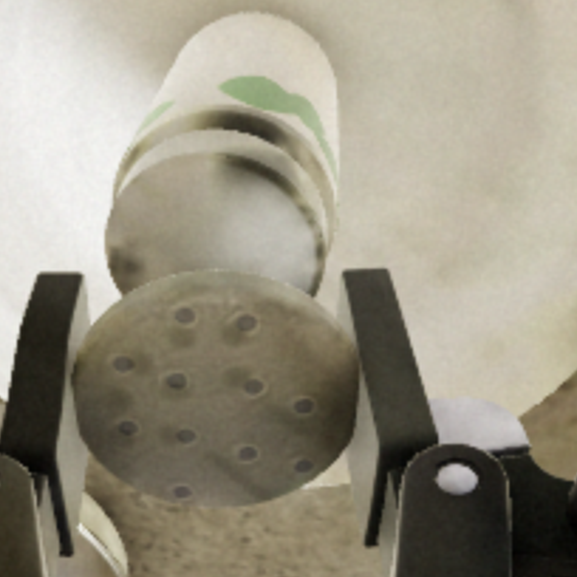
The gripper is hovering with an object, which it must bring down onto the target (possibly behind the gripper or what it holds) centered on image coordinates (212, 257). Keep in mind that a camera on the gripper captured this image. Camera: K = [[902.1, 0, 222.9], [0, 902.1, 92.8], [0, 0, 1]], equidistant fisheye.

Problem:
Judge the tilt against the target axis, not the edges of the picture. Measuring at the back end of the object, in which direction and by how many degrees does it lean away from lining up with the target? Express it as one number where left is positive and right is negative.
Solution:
-7.2°
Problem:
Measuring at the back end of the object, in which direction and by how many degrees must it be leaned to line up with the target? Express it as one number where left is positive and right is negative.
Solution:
+7.2°
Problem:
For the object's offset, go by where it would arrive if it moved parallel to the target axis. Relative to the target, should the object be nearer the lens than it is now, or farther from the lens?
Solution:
Farther
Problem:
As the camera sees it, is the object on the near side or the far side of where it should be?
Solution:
the near side
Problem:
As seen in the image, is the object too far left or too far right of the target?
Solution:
Too far right
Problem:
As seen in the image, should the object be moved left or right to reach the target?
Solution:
Left
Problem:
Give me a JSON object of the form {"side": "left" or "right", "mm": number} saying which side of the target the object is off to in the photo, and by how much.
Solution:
{"side": "right", "mm": 5.0}
